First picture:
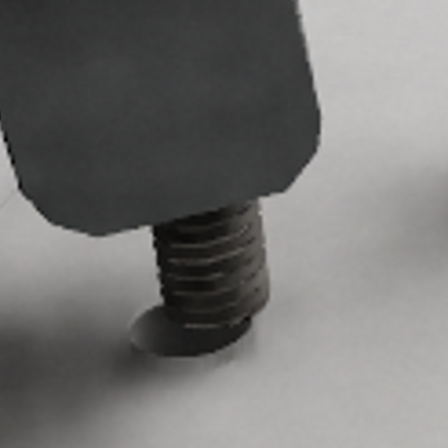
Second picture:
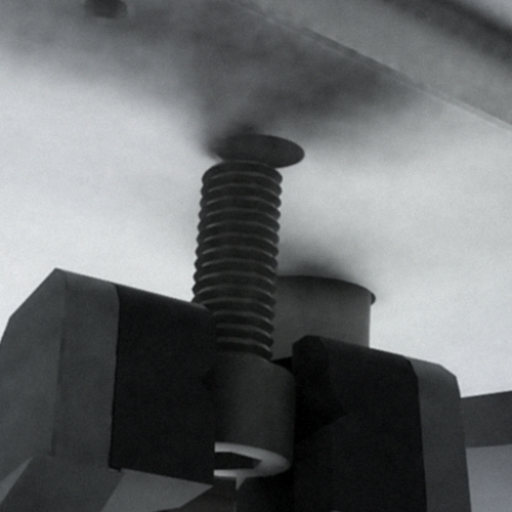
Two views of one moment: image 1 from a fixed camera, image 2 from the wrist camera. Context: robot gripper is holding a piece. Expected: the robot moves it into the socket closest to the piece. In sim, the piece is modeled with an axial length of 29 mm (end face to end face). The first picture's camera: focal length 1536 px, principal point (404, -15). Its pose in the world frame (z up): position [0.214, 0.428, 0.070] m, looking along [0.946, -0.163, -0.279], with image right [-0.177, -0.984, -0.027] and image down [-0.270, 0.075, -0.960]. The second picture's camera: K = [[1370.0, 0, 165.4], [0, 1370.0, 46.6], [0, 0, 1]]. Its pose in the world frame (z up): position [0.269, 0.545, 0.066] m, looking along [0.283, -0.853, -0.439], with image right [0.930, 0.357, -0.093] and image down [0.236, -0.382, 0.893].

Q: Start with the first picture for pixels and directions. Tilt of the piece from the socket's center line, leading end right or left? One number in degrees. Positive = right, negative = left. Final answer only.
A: 3
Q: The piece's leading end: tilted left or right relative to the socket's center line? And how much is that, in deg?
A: right, 3°
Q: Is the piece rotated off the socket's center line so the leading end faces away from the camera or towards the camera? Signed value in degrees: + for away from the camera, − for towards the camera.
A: 1
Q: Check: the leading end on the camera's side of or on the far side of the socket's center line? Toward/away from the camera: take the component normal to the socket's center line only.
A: camera's side
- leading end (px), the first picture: (217, 303)
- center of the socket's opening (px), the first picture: (190, 325)
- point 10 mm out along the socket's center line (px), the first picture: (181, 202)
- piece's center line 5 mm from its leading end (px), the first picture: (209, 243)
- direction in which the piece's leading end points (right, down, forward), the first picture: [0.08, 0.95, 0.31]
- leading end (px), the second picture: (242, 175)
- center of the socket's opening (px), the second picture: (259, 152)
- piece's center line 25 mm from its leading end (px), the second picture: (224, 422)
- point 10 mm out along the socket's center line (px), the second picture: (252, 248)
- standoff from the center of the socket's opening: 1.9 mm
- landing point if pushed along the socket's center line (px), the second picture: (243, 157)
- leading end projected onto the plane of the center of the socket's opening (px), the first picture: (219, 327)
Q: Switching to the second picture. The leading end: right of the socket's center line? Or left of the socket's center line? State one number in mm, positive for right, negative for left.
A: -1.6
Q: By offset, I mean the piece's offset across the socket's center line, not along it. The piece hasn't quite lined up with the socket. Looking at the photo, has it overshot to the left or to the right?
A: It has overshot to the left.
